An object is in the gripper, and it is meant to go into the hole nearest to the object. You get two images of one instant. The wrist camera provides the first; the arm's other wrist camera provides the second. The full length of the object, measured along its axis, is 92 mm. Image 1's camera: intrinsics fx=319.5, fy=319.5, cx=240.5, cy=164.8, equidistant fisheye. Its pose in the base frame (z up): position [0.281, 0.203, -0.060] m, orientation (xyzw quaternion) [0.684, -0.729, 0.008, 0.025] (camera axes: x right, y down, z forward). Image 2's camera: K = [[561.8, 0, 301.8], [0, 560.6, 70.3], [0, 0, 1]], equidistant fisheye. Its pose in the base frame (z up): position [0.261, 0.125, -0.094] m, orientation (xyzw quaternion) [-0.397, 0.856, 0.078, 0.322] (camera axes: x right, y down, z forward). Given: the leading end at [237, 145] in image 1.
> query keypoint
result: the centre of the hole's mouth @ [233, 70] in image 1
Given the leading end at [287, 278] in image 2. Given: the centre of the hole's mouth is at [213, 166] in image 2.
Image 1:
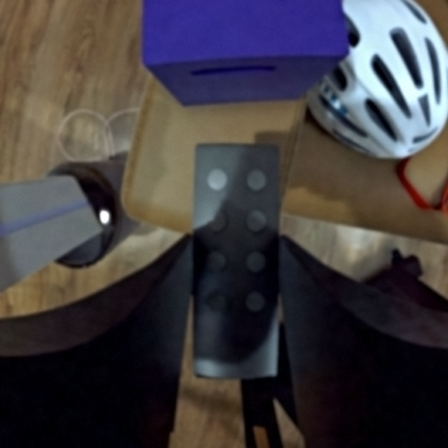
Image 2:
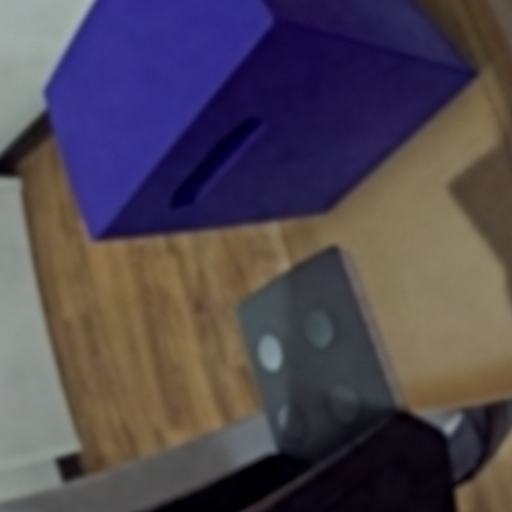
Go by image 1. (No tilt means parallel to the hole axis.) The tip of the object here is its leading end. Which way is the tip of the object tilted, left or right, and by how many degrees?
Right, 4.4 degrees
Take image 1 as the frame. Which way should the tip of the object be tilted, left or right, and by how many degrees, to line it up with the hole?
Left, 4.4 degrees
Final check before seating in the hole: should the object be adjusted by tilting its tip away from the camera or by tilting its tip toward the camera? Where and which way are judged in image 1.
It should be adjusted by tilting its tip 11.7° toward the camera.
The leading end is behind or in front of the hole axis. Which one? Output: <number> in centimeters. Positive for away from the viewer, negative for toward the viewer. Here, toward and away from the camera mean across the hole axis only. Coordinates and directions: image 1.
0.42
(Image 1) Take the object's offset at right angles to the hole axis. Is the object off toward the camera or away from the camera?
away from the camera
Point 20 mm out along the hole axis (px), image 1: [236, 122]
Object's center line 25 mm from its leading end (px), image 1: [236, 210]
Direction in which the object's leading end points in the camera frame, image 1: [0.01, -0.98, 0.18]
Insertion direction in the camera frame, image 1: [-0.06, -1.00, -0.03]
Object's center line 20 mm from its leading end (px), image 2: [316, 368]
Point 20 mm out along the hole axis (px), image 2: [254, 245]
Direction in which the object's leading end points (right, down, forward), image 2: [-0.29, -0.74, 0.60]
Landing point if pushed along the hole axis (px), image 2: [227, 167]
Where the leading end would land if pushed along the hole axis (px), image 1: [232, 73]
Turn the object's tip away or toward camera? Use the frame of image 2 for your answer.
toward
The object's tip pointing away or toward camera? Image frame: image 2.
away
